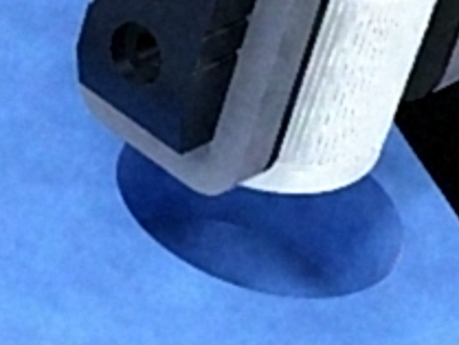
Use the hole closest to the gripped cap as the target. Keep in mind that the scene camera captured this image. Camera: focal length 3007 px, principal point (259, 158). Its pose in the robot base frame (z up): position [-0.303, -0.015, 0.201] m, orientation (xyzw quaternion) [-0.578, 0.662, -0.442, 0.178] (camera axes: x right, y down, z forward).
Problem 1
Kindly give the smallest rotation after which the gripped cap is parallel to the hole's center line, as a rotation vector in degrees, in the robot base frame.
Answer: [0, 0, 0]

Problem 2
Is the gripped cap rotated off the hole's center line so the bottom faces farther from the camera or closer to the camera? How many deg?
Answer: 0°

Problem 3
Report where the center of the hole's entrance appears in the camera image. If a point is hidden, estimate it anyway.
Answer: (261, 202)

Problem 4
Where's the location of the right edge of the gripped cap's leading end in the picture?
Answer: (378, 154)

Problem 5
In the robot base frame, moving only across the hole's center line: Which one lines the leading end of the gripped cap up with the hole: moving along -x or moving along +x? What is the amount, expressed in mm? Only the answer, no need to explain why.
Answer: 5.4 mm -x

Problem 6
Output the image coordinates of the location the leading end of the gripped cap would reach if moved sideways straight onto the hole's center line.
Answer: (282, 141)

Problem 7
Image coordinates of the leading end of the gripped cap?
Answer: (250, 110)

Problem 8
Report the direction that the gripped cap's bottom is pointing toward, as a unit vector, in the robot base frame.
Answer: [0.00, 0.00, -1.00]

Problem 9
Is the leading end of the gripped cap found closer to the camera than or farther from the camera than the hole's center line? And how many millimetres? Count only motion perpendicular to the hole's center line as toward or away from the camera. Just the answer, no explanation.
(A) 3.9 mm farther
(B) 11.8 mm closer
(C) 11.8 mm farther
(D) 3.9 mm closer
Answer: A

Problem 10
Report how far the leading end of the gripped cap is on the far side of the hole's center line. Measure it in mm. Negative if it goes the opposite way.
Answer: 3.9

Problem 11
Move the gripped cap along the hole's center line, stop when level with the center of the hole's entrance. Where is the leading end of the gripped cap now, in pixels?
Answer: (230, 170)

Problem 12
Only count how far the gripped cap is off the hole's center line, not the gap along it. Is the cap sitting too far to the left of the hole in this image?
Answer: Yes

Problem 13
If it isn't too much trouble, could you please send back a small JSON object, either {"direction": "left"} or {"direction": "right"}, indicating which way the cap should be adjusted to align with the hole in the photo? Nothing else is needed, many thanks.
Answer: {"direction": "right"}

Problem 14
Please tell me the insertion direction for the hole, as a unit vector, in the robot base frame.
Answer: [0.00, 0.00, -1.00]

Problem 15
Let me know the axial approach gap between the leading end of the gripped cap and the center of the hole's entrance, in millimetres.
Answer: 8.1
